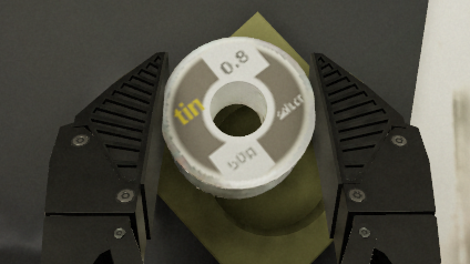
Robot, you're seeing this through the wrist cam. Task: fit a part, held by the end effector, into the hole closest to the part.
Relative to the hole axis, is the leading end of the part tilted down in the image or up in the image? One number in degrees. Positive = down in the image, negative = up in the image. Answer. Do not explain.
+13
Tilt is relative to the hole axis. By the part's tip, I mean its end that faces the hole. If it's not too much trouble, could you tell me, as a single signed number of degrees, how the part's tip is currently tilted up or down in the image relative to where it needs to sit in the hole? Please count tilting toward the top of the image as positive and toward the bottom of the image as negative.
-13°
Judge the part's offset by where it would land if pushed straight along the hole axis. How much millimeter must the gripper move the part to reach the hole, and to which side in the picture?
15.9 mm to the right
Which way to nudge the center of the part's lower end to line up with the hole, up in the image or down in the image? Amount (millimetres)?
Down, 15.4 mm
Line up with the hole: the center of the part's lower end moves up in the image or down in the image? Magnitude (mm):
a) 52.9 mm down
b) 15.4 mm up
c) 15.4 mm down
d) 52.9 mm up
c
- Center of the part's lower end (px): (236, 128)
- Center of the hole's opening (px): (273, 165)
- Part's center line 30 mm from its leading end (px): (240, 108)
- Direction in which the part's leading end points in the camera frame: [-0.06, 0.39, 0.92]
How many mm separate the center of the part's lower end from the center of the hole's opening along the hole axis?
Hard to tell from nearly end-on: roughly 0 to 16 mm. A look from the side would settle it.
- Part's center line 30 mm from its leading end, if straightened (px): (239, 127)
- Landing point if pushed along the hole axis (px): (236, 128)
